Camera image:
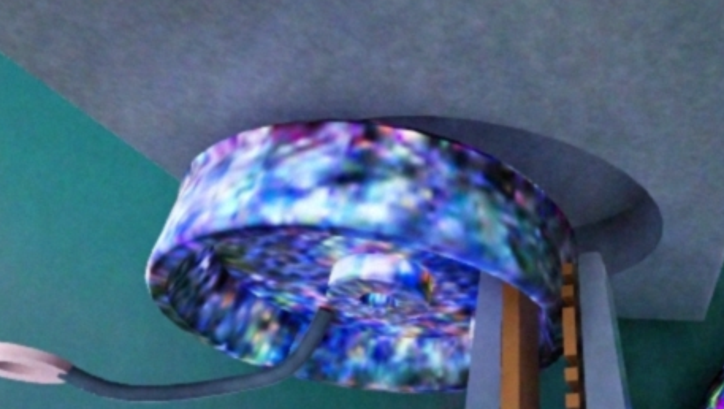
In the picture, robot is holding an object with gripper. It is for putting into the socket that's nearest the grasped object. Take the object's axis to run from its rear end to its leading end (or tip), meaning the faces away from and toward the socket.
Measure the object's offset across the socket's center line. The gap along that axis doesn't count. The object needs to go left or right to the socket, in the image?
Right

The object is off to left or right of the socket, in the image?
Left

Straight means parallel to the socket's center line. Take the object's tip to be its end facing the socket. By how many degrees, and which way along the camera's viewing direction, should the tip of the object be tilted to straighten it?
9° toward the camera
